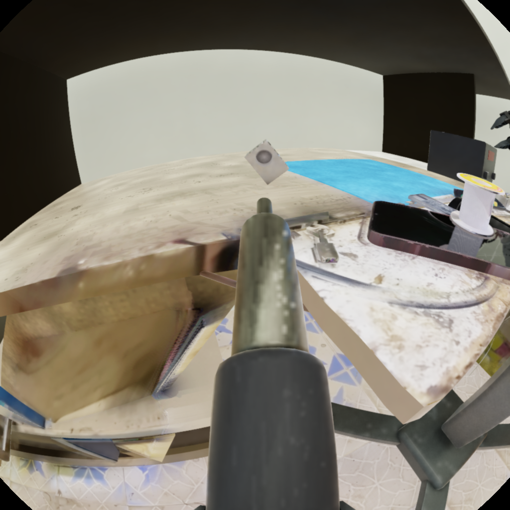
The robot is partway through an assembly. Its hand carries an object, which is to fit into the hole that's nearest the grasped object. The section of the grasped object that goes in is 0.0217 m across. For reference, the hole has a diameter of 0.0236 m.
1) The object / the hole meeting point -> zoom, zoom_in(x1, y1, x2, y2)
zoom_in(90, 140, 350, 400)
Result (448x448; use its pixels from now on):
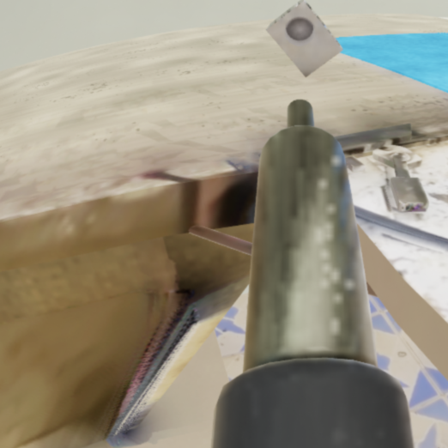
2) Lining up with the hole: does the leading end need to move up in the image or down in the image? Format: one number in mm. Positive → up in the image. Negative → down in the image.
+0.1
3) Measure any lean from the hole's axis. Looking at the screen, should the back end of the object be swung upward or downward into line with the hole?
upward
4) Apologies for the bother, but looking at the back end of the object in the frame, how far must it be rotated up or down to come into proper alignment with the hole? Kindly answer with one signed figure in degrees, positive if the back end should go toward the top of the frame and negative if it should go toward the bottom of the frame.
+12°
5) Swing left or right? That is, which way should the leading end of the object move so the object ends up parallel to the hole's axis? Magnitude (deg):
2° right
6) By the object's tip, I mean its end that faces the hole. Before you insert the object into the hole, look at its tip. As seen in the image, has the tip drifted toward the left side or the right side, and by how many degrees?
The left side, 2 degrees
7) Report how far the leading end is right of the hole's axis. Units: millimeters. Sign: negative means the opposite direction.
+0.3
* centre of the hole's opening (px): (299, 31)
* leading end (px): (299, 110)
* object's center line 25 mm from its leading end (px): (302, 157)
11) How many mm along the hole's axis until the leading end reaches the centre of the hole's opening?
Unclear from nearly end-on: about 196 to 230 mm. A side view would settle it.
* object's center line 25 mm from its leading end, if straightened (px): (299, 140)
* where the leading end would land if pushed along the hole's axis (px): (299, 31)
